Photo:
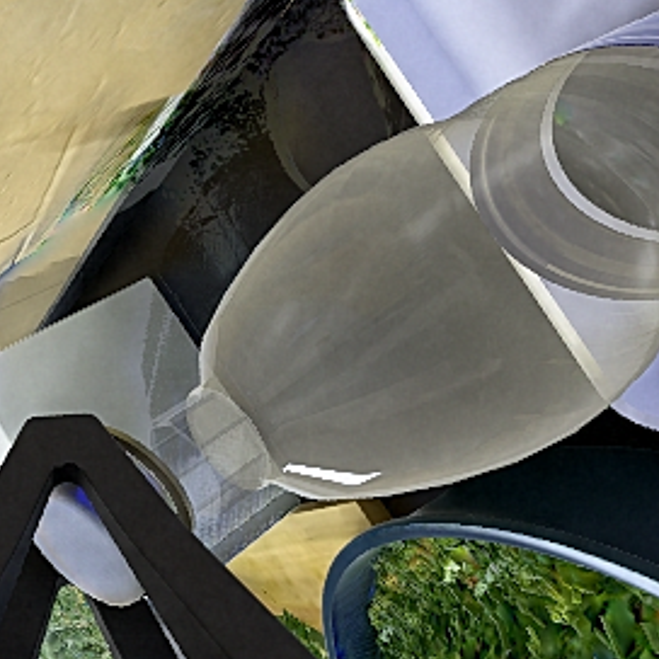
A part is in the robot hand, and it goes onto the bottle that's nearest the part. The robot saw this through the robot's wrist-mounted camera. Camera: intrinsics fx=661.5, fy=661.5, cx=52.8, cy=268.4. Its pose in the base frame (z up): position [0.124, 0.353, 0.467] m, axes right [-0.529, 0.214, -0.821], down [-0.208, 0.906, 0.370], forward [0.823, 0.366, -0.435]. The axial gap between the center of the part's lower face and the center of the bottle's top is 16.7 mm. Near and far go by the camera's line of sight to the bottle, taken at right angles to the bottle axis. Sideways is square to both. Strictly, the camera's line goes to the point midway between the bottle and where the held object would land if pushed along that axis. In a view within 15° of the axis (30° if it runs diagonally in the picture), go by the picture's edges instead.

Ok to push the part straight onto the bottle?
No. Tilt the part's back end 14° up in the image and 9° away from the camera, pivoting on its leading end. Move the part 3 mm down in the image and 7 mm away from the camera. Then slide it straight on.
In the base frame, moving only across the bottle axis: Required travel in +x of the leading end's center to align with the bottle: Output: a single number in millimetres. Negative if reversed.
2
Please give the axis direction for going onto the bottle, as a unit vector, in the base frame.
[0.00, 0.00, -1.00]
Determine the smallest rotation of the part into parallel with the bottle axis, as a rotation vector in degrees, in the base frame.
[4, 16, 0]
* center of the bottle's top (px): [181, 468]
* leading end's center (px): [126, 486]
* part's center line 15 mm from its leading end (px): [84, 537]
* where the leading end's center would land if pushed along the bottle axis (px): [184, 448]
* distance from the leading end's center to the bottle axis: 7 mm
